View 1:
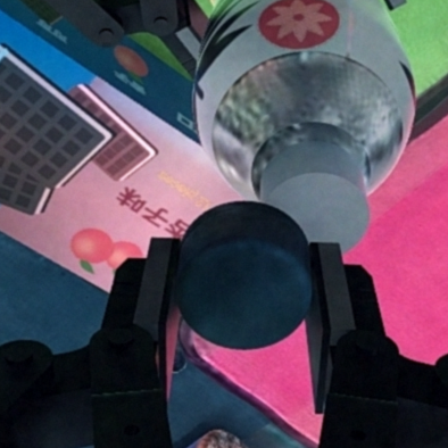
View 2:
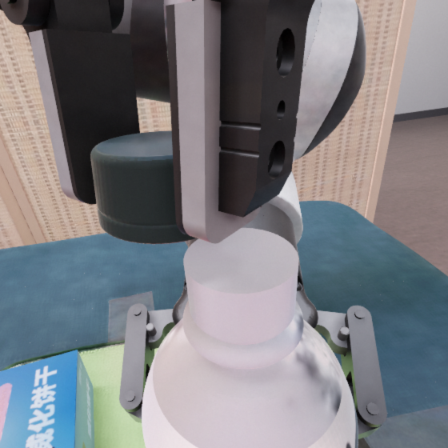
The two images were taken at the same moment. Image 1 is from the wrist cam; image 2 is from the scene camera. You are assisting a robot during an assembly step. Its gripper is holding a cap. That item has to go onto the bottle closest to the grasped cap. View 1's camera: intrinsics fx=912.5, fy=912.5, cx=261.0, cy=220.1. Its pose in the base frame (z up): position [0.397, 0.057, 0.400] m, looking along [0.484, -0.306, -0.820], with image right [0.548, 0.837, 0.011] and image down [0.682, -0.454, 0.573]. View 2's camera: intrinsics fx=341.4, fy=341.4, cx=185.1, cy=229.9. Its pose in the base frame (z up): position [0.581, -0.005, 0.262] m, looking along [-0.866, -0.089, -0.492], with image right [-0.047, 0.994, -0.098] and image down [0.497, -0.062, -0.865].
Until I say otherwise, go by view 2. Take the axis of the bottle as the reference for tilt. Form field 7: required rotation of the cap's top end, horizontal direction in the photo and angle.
Left, 2.8°

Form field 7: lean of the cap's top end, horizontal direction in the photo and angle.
Right, 2.8°

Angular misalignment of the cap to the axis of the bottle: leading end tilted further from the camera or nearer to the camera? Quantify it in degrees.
Nearer, 4.0 degrees

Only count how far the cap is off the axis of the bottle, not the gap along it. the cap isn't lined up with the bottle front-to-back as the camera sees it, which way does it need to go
forward, toward the camera

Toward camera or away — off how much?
6.5 mm away from the camera.

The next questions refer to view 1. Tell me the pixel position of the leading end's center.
(244, 257)

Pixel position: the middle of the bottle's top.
(315, 219)

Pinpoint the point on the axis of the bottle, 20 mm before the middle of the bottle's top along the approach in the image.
(320, 268)

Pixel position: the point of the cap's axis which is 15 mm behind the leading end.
(244, 292)

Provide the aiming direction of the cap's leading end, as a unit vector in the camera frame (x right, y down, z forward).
[-0.01, -0.50, 0.87]

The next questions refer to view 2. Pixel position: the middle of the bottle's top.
(239, 255)

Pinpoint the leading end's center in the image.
(165, 214)

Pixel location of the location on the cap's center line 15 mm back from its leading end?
(160, 153)

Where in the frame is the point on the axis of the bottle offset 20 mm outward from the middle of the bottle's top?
(237, 176)

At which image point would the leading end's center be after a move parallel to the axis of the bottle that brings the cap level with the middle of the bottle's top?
(170, 246)

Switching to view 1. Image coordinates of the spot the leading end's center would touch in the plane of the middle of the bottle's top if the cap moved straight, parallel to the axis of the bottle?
(244, 234)
